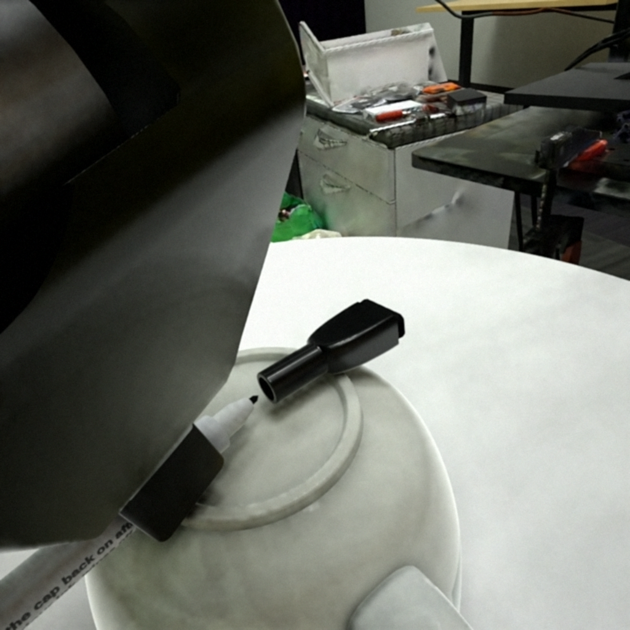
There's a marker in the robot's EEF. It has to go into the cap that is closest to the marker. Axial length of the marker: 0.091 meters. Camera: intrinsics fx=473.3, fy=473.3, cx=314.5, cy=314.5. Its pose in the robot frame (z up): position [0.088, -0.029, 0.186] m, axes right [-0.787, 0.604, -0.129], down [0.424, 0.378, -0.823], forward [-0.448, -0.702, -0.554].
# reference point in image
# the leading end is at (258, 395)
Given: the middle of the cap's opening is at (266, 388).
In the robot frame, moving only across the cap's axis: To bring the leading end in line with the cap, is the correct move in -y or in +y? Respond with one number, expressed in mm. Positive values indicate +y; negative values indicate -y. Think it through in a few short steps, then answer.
Move down in the image ≈ -0.4 mm, along [-0.01, 0.69, -0.72]
Move away from the camera ≈ -0.2 mm, along [0.00, -0.72, -0.69]
y: -0.4 × 0.69 + -0.2 × -0.72 = -0.1 mm
Final answer: -0.1
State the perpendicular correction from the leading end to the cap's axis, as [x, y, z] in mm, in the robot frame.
[0.0, -0.1, 0.4]
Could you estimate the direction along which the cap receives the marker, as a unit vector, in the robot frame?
[-1.00, -0.01, 0.01]
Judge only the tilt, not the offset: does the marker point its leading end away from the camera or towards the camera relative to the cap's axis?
Away
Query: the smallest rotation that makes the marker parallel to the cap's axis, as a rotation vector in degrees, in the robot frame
[0, 3, -14]
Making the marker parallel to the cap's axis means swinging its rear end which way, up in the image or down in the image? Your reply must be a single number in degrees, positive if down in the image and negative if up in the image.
-8
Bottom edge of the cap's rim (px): (273, 400)
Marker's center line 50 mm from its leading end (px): (95, 533)
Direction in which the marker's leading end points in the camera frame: [0.61, -0.47, 0.64]
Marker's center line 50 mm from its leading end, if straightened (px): (77, 506)
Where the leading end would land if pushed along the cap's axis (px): (267, 390)
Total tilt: 15°
